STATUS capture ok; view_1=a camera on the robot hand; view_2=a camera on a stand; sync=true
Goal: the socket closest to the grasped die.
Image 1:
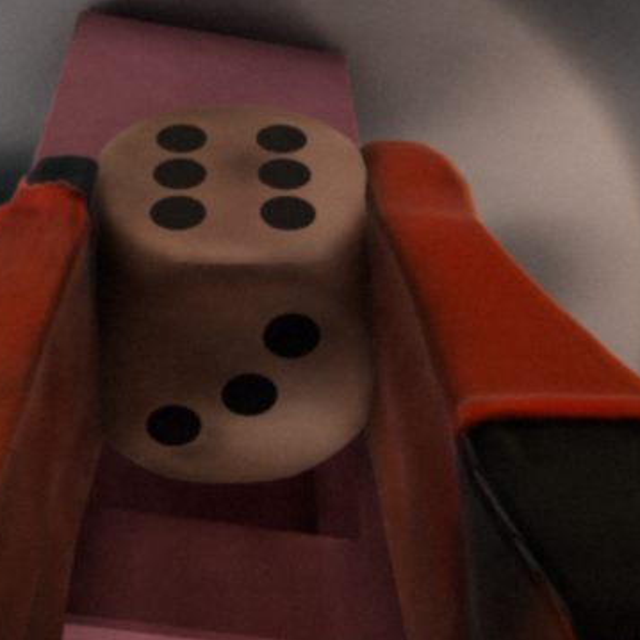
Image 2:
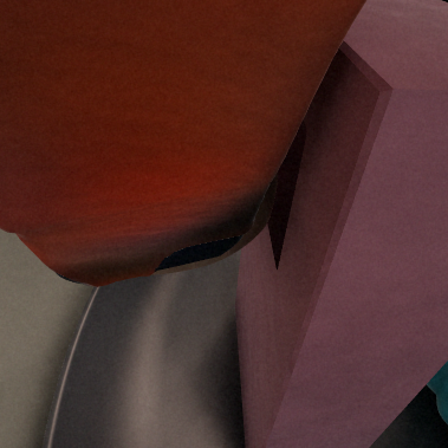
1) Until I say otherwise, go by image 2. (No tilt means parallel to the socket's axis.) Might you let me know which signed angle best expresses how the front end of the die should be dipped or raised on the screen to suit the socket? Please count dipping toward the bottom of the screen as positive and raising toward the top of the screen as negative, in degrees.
+4°
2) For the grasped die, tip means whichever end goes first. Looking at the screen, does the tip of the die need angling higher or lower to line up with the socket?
Lower
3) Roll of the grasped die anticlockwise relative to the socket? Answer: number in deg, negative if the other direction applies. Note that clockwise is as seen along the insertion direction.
2
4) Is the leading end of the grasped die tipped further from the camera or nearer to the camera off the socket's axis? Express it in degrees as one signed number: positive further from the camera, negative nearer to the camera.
9
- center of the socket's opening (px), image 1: (219, 410)
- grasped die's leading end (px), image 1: (228, 385)
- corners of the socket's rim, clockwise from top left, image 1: (100, 302), (340, 338), (362, 541), (65, 502)
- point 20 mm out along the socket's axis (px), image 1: (252, 269)
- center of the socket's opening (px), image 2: (272, 151)
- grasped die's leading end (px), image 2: (251, 149)
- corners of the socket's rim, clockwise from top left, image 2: (269, 45), (307, 130), (277, 272), (255, 161)
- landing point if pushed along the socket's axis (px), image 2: (272, 149)
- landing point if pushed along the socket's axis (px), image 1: (221, 412)
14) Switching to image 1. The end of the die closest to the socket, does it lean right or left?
It leans right.
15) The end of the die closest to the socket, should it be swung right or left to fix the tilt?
It should be swung left.
